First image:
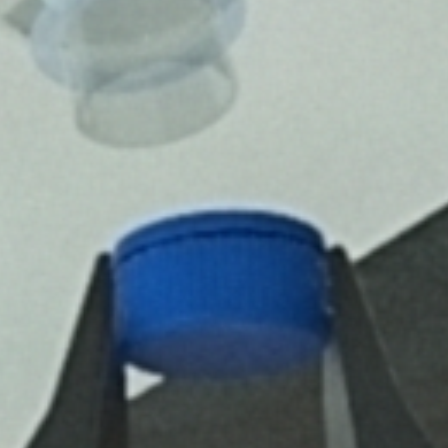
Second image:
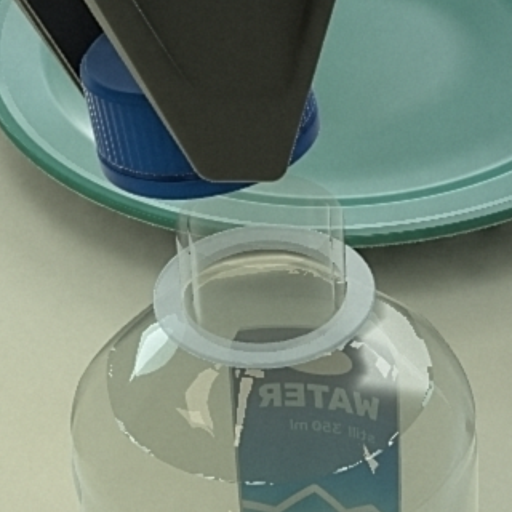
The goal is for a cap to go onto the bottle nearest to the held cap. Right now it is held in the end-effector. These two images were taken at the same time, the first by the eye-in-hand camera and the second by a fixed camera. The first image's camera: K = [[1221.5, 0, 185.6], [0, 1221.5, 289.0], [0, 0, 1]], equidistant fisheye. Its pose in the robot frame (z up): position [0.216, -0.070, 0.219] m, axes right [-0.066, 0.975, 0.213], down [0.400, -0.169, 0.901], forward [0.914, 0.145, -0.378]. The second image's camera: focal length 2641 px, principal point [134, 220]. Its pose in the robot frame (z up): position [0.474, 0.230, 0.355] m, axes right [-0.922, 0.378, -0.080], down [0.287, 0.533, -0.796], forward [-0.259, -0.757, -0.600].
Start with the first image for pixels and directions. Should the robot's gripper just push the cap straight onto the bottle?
Not yet. Tilt the cap's back end 10° right and 3° closer to the camera, pivoting on its leading end. Shift the cap 0.35 cm left and 0.93 cm closer to the camera. Then push it straight on.
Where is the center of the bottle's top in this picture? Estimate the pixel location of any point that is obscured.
[157, 104]
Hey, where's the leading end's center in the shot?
[218, 250]
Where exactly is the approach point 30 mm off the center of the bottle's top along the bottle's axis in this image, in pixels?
[203, 297]
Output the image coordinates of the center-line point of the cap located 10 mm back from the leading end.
[223, 317]
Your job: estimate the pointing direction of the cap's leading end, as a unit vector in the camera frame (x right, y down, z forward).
[-0.05, -0.94, 0.33]
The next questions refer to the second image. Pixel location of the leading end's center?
[210, 142]
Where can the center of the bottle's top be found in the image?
[259, 221]
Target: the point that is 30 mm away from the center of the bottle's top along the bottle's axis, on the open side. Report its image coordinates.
[248, 44]
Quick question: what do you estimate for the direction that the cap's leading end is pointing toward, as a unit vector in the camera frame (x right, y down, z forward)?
[0.21, 0.85, 0.49]
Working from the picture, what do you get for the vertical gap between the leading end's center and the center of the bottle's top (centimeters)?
1.99
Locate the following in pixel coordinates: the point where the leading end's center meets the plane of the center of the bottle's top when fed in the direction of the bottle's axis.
[218, 259]
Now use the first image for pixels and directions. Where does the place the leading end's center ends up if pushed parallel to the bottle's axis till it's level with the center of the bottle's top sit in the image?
[188, 129]
